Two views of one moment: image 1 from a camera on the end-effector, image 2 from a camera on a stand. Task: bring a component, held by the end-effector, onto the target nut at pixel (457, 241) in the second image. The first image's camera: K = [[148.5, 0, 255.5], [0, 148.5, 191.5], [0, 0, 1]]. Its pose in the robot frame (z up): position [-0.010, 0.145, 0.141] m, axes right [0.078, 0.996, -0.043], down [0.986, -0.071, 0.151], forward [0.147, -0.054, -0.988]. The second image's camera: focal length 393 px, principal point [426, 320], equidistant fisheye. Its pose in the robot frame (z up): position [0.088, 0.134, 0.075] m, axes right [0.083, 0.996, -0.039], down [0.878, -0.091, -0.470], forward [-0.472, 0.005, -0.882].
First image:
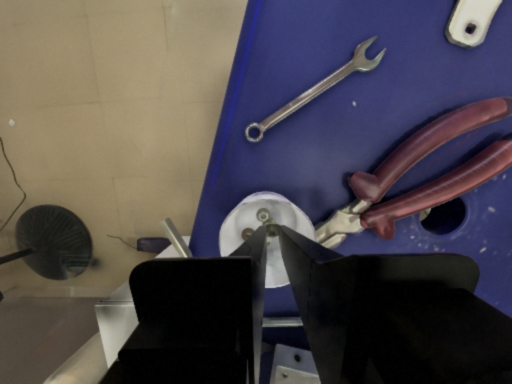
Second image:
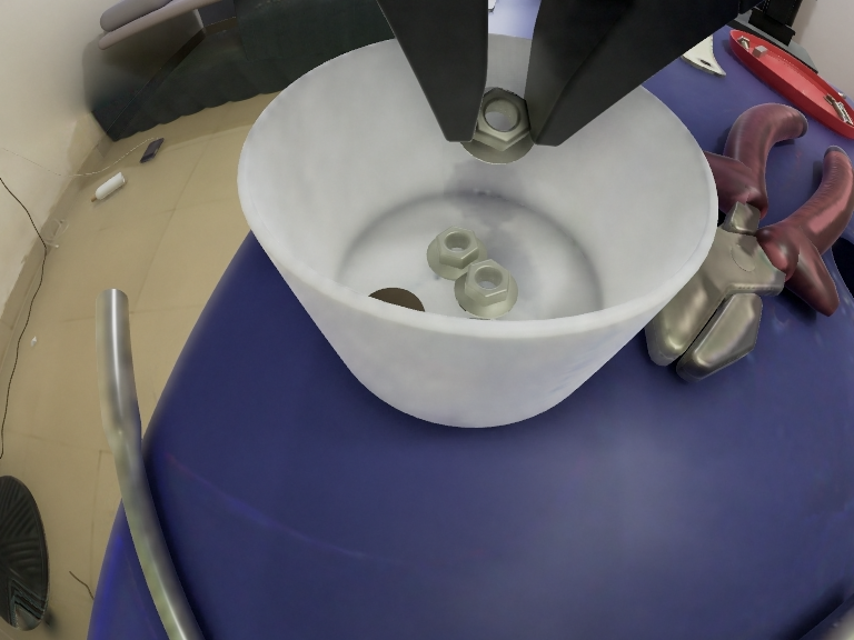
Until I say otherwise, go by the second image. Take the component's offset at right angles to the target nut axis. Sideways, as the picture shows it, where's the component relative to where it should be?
Too far right
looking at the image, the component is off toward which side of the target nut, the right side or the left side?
the right side
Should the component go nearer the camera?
Yes
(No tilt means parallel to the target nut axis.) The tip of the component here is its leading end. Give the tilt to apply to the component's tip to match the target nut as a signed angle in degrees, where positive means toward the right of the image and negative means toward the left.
+7°
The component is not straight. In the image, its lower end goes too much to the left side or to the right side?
left
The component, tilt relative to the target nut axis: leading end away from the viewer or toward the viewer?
away
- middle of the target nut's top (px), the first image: [263, 216]
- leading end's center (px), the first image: [271, 227]
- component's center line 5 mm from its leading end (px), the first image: [272, 234]
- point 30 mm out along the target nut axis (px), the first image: [263, 229]
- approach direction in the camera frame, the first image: [0.04, -0.15, 0.99]
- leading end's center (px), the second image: [495, 125]
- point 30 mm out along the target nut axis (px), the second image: [461, 126]
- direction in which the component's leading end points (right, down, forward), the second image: [-0.02, -0.15, 0.99]
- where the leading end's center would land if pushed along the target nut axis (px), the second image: [483, 237]
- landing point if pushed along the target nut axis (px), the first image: [269, 215]
